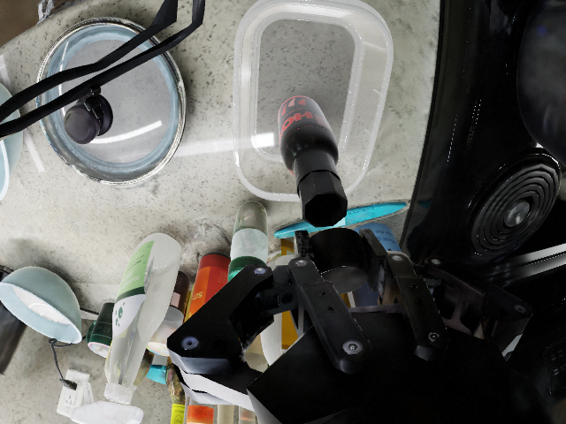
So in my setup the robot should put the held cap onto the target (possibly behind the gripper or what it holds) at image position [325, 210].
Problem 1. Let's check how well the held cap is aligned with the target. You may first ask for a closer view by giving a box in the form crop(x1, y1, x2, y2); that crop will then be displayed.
crop(260, 150, 430, 320)
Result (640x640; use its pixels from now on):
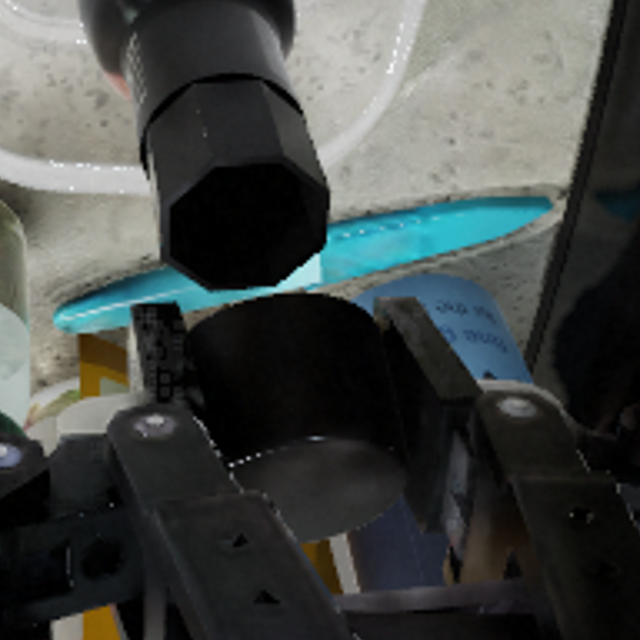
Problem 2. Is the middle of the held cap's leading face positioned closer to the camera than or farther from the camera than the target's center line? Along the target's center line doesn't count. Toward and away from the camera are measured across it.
Farther
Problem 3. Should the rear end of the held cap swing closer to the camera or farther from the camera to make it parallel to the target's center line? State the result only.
Closer
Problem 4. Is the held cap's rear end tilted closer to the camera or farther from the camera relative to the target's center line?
Farther
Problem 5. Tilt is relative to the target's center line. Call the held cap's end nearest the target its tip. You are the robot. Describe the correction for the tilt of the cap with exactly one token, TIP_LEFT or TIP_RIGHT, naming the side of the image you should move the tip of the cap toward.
TIP_LEFT
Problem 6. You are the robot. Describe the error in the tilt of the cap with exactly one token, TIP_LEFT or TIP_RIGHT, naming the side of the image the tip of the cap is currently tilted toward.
TIP_RIGHT
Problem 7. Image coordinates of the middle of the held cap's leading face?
(275, 359)
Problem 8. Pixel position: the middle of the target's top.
(245, 227)
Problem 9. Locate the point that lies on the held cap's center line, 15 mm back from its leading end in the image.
(288, 439)
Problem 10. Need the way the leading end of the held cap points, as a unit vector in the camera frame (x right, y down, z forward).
[-0.03, -0.73, 0.68]
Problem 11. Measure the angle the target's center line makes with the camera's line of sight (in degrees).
40.3
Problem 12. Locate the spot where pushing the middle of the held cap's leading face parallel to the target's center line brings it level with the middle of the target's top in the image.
(260, 296)
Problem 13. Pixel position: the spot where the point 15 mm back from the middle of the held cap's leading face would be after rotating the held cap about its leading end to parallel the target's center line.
(291, 431)
